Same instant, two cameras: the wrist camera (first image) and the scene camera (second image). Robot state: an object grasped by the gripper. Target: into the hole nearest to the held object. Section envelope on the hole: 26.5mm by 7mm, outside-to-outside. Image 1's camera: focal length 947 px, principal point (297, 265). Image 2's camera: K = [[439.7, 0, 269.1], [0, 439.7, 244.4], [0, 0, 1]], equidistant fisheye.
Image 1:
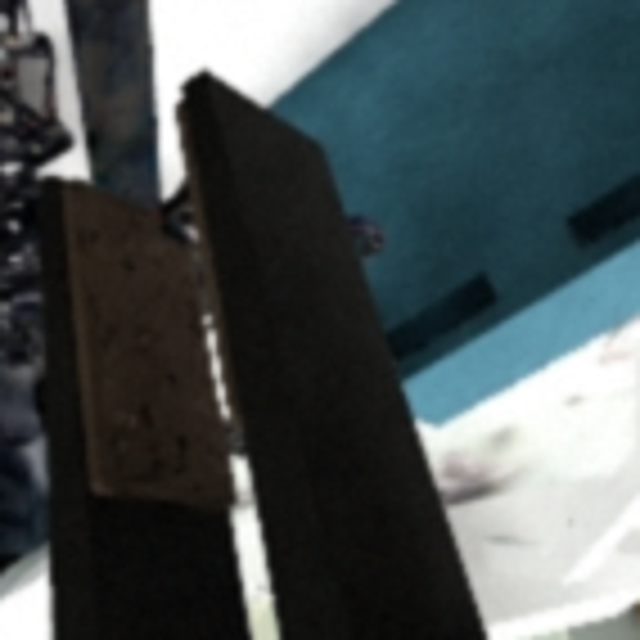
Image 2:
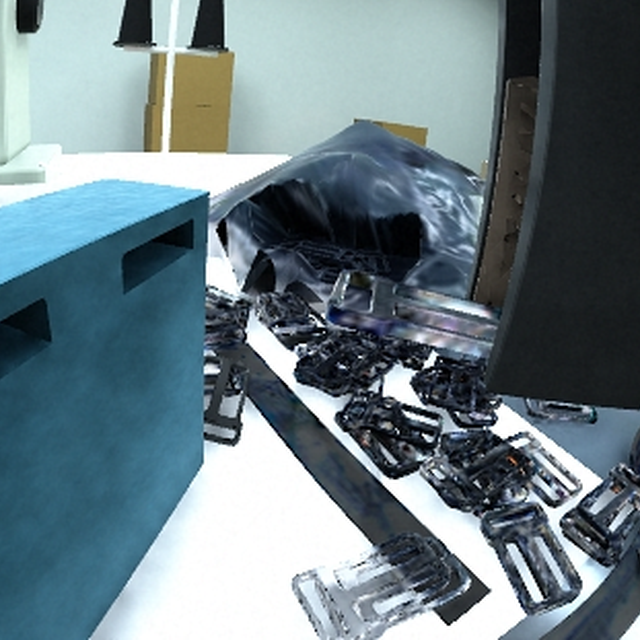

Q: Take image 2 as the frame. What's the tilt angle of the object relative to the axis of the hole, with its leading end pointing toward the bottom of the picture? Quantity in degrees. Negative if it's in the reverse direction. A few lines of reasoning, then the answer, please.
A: Leading end at (333, 290)
20 mm back along its center line: (450, 318)
If it were straight, that would be at (452, 311)
The difference has a component of 8.1 px toward the bottom of the picture
At about 6.16 px/mm, that's 8.1 / 6.16 = 1.3 mm
Its tail end leans asin(1.3 / 20) = 4° that way, so its leading end points toward the top of the picture
=> -4
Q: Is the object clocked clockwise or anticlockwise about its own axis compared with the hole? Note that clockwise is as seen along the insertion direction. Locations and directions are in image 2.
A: Clockwise
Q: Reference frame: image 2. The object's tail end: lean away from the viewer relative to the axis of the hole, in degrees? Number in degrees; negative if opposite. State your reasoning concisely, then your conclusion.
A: If it were straight, the object would be seen about 85° from end-on
It's seen about 87° from end-on
Its tail end leans 87 - 85 = 2° away from the viewer, so its leading end points toward the viewer
=> 2
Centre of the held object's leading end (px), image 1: (341, 270)
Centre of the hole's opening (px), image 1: (435, 320)
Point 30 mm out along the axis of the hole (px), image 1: (345, 279)
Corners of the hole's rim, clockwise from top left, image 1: (377, 338), (484, 270), (498, 301), (388, 368)
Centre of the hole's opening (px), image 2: (162, 251)
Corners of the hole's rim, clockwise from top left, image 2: (121, 255), (194, 217), (193, 249), (123, 295)
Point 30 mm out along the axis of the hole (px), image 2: (323, 282)
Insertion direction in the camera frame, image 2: [-0.95, -0.16, 0.25]
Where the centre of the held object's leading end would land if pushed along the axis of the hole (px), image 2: (160, 256)
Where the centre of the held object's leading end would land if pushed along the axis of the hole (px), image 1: (438, 315)
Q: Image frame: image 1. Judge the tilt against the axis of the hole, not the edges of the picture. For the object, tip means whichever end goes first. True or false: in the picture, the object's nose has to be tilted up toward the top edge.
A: True
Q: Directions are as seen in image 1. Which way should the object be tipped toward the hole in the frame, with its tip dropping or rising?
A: rising
